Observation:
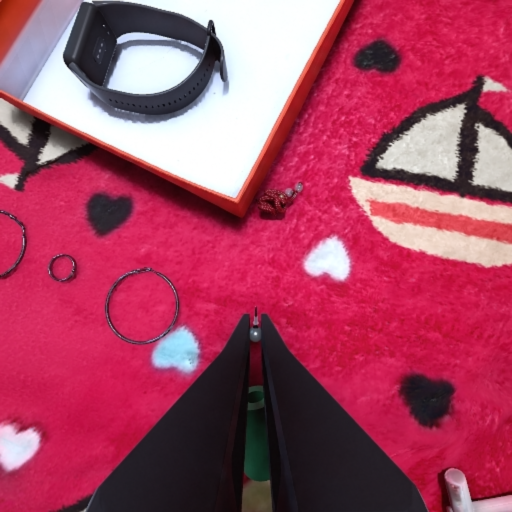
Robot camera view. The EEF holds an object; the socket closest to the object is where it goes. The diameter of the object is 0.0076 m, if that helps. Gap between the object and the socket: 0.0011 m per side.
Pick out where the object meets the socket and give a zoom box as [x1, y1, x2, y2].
[200, 290, 370, 460]
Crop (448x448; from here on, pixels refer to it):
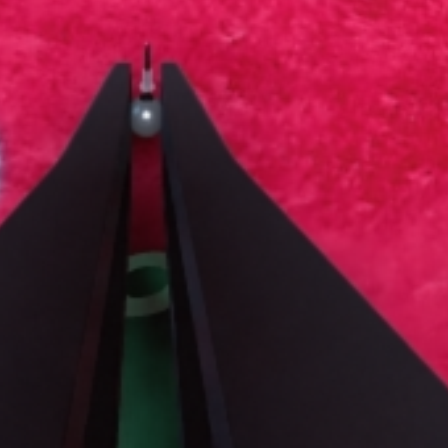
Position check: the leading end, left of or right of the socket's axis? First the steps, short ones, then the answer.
Leading end at (145, 134), socket at (144, 281)
Gap along the axis ≈ 25.8 mm
Pushed straight in, it lands at (166, 275)
Its miss has a component of 22.3 px right
Scale that way ≈ 5.42 px/mm
Offset = 22.3 / 5.42 = 4.1 mm
Final answer: right
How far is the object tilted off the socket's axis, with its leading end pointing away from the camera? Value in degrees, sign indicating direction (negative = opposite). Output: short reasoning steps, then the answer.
If it were straight, the object would be seen about 73° from end-on
It's seen about 59° from end-on
Its back end leans 73 - 59 = 14° towards the camera, so its leading end points away from the camera
Final answer: +14
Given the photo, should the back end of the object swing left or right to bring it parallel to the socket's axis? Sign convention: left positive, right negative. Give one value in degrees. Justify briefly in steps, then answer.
Leading end at (145, 134)
10 mm back along its center line: (147, 84)
If it were straight, that would be at (138, 81)
The difference has a component of 7.7 px right
At about 5.29 px/mm, that's 7.7 / 5.29 = 1.5 mm
Its back end leans asin(1.5 / 10) = 9° that way, so its leading end points left
Final answer: +9
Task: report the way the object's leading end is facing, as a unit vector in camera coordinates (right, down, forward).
[-0.02, 0.99, 0.15]
